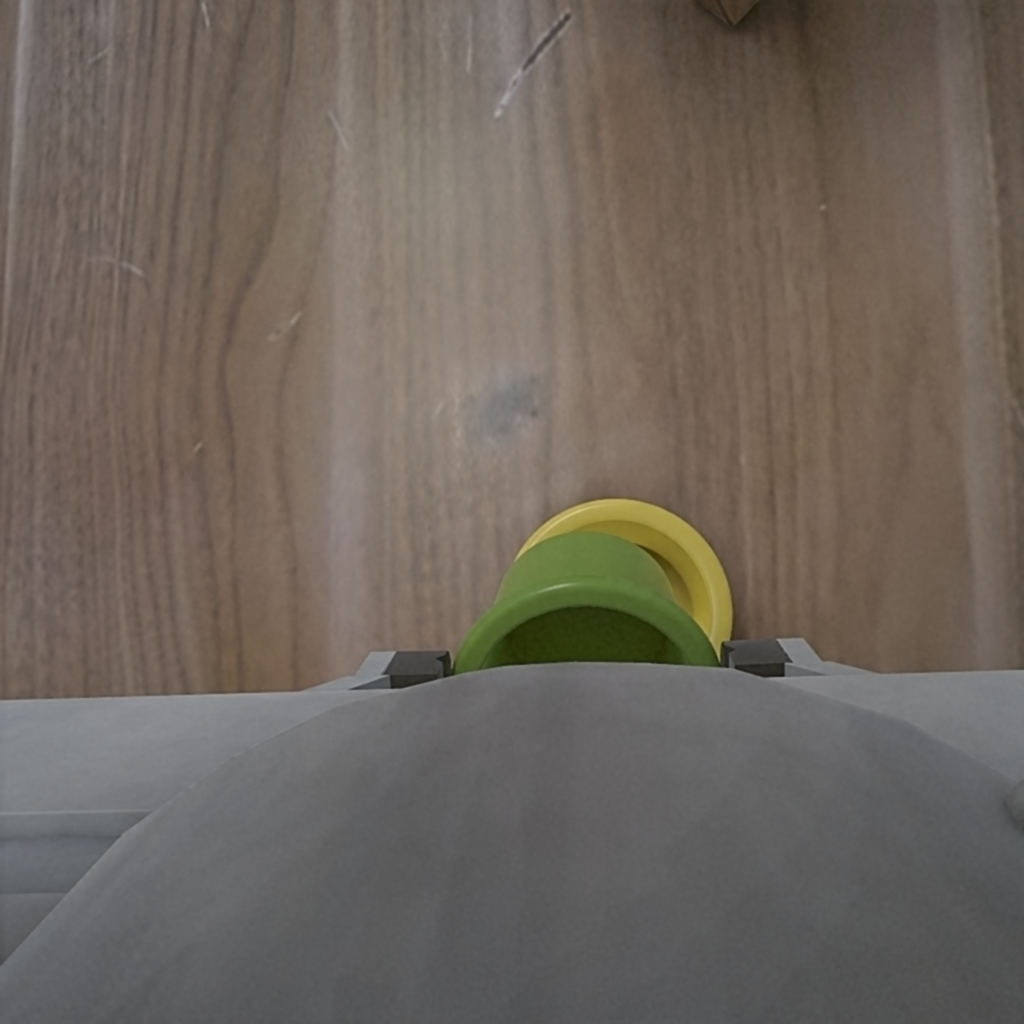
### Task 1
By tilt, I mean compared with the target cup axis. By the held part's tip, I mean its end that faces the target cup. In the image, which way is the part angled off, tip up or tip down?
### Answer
Tip up
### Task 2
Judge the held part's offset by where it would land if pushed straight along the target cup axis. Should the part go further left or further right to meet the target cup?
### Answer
right
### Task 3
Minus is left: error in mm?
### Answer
-6.0 mm
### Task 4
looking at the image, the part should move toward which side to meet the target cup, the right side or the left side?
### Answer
the right side
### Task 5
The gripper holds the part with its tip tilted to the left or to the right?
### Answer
The tip is tilted to the left.
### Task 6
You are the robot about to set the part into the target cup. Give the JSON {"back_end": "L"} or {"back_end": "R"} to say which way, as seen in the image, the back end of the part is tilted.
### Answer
{"back_end": "R"}
